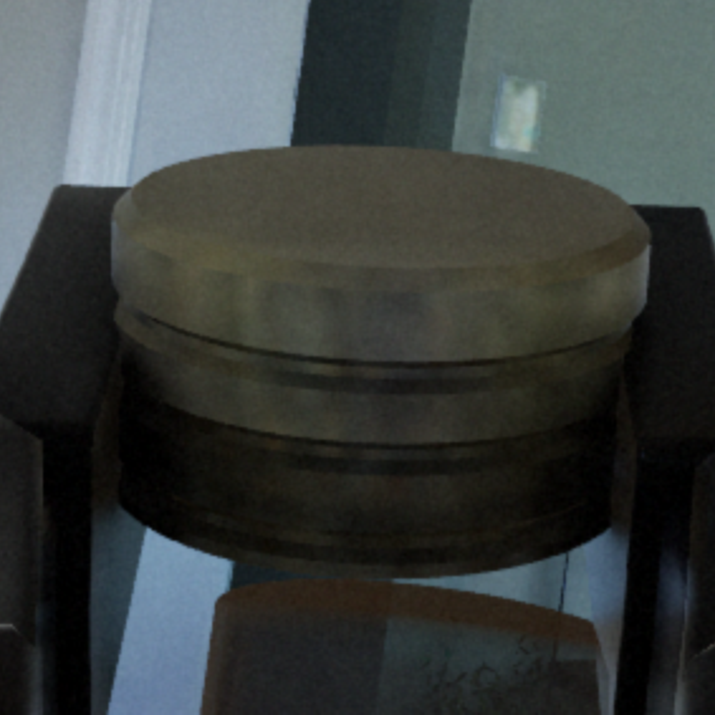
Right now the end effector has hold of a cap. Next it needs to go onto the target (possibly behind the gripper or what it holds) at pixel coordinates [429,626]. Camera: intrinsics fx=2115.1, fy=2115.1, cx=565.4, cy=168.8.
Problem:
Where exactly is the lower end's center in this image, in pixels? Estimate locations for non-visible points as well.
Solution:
[372, 475]
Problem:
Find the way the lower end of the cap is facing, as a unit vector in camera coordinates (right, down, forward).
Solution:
[-0.07, 0.97, 0.22]
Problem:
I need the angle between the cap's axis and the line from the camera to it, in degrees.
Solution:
69
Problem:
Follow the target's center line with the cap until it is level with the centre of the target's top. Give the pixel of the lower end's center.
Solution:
[354, 605]
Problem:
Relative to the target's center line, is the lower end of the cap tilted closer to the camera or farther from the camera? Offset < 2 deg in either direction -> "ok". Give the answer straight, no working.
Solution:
Farther
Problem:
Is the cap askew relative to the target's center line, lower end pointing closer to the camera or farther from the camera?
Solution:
Farther
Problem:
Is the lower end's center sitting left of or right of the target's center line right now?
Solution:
Left
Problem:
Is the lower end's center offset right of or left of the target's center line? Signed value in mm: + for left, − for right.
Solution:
+4.5
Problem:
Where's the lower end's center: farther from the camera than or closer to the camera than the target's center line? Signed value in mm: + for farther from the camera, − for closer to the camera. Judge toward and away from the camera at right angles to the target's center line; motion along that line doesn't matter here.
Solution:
+3.4
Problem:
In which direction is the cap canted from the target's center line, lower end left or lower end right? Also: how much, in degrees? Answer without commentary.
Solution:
4 deg right
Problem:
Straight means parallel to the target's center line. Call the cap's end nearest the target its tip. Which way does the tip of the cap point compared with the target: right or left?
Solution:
Right
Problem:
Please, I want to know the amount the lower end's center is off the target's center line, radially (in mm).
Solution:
5.7
